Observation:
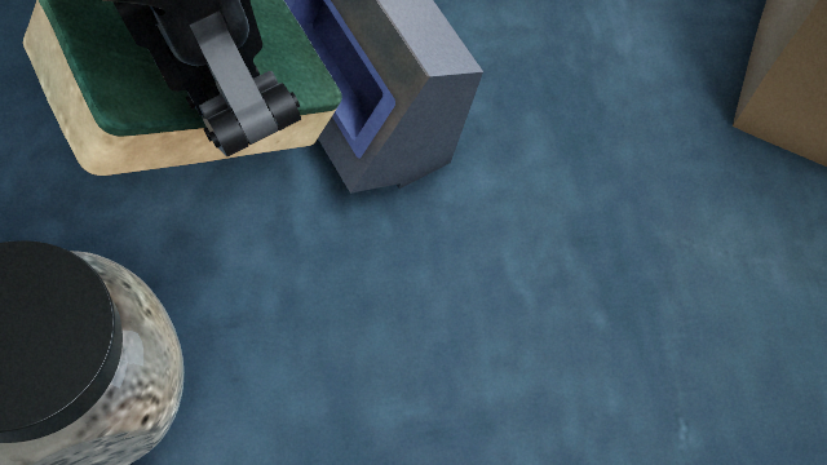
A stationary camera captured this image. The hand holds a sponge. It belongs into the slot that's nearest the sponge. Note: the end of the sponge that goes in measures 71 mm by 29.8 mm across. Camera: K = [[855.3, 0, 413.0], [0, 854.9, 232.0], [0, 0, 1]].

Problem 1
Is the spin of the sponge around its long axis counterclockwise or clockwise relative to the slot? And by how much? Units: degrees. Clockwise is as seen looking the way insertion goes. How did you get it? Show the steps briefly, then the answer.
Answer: Across its leading end, its midline runs from (266, 11) to (331, 119)
Matched to the slot, that would run from (265, 13) to (332, 118)
So it's rolled about 2° clockwise
Final answer: clockwise, 2 degrees
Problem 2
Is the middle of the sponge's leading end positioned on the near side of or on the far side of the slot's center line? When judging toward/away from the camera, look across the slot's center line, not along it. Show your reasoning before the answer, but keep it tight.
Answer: Leading end at (298, 64), slot at (330, 58)
Gap along the axis ≈ 14.6 mm
Pushed straight in, it lands at (324, 62)
Its miss has a component of 6.7 px to the far side
Scale that way ≈ 1.29 px/mm
Offset = 6.7 / 1.29 = 5.2 mm
Final answer: far side
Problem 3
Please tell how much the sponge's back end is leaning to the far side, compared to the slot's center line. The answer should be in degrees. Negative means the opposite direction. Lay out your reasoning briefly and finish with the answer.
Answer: If it were straight, the sponge would be seen about 55° from end-on
It's seen about 53° from end-on
Its back end leans 55 - 53 = 2° to the near side, so its leading end points to the far side
Final answer: -2
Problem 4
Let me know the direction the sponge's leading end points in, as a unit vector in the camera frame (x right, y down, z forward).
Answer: [0.71, -0.18, 0.68]
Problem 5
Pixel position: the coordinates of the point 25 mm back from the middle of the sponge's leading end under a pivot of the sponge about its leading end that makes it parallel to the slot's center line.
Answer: (250, 67)
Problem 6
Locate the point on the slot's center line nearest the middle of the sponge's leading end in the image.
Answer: (304, 59)
